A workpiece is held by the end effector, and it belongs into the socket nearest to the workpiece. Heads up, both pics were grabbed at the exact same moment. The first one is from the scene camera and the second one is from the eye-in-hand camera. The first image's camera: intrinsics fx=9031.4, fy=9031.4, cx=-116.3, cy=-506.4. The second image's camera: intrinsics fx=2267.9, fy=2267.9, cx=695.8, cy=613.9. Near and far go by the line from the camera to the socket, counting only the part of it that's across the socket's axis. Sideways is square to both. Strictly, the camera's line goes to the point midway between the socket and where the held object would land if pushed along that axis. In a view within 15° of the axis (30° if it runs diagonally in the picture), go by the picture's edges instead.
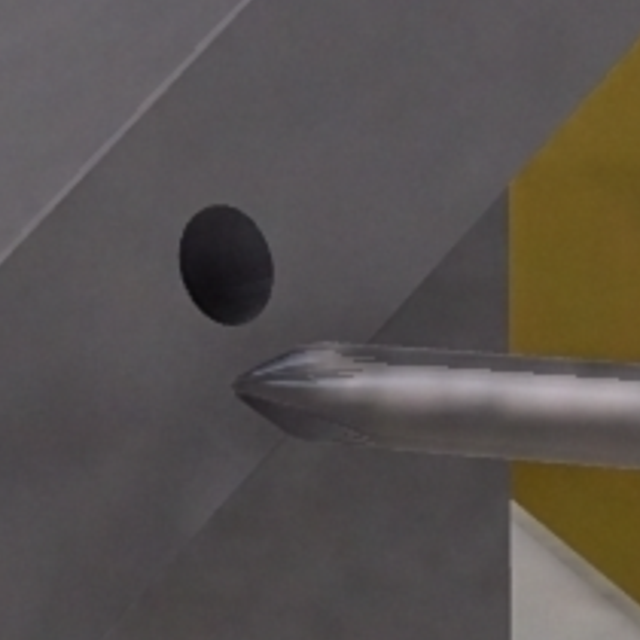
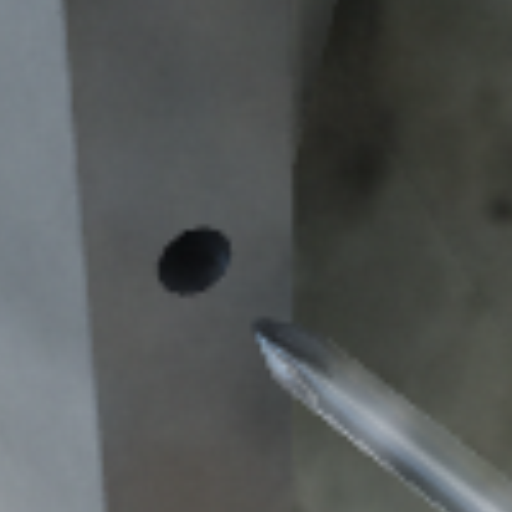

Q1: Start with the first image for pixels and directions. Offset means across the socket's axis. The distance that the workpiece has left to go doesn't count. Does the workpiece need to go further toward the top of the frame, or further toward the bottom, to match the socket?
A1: Further toward the top

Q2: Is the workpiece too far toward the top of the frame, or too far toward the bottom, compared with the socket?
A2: Too far toward the bottom

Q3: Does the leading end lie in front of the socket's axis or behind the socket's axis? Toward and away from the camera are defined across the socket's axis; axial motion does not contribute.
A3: in front

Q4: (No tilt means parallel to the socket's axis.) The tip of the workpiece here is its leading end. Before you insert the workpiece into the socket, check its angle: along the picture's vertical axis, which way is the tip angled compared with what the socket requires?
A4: Up

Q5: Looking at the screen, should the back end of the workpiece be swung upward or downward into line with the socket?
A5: upward

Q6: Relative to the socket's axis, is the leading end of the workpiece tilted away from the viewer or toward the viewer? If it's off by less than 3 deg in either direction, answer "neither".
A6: toward

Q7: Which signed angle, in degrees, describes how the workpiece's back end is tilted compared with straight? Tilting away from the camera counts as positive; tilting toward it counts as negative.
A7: +4°
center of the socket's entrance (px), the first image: (226, 265)
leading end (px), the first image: (237, 386)
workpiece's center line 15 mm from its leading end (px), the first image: (434, 400)
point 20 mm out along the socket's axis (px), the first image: (455, 205)
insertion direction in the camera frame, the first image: [-0.60, 0.23, 0.76]
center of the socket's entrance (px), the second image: (194, 261)
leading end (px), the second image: (255, 323)
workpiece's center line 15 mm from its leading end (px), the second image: (367, 411)
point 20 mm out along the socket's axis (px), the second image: (300, 394)
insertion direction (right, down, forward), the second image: [-0.56, -0.63, 0.54]
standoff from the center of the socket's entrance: 3 mm
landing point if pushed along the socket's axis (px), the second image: (242, 306)
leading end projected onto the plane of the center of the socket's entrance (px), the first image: (207, 393)
